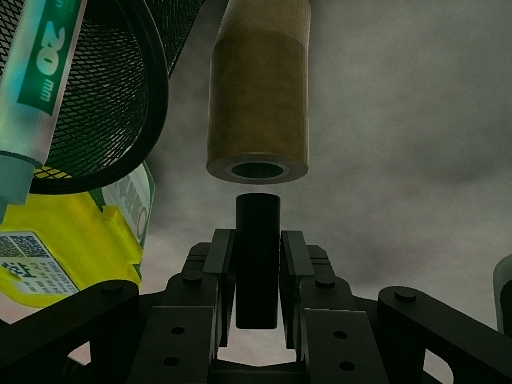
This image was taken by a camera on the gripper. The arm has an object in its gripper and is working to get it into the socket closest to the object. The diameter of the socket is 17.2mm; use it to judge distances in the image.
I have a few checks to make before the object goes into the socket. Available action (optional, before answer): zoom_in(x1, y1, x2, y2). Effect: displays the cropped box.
zoom_in(140, 130, 390, 380)
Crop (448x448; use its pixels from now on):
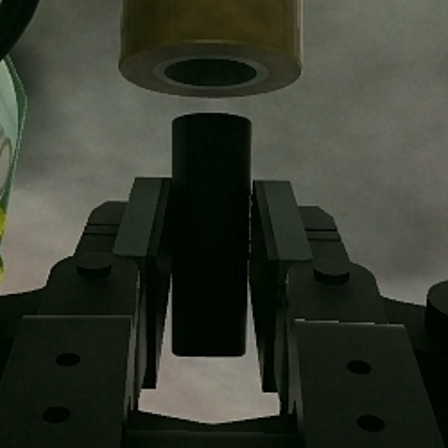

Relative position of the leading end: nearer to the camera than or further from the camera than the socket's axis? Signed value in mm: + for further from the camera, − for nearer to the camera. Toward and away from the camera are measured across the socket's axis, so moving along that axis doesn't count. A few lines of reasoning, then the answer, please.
Leading end at (212, 122), socket at (210, 73)
Gap along the axis ≈ 7.0 mm
Pushed straight in, it lands at (212, 88)
Its miss has a component of 14.9 px further from the camera
Scale that way ≈ 1.53 px/mm
Offset = 14.9 / 1.53 = 9.7 mm
Final answer: 9.7

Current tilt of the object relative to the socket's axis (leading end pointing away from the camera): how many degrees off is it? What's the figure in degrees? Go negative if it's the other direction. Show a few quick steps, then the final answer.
If it were straight, the object would be seen about 76° from end-on
It's seen about 76° from end-on
Its rear end leans 76 - 76 = 0°
Final answer: 0

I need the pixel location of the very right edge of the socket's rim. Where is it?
(257, 73)

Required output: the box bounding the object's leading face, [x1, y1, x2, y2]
[171, 112, 252, 132]

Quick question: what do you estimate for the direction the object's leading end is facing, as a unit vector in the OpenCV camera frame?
[0.02, -0.97, 0.26]

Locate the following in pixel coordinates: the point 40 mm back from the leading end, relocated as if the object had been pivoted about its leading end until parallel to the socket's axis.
(209, 336)
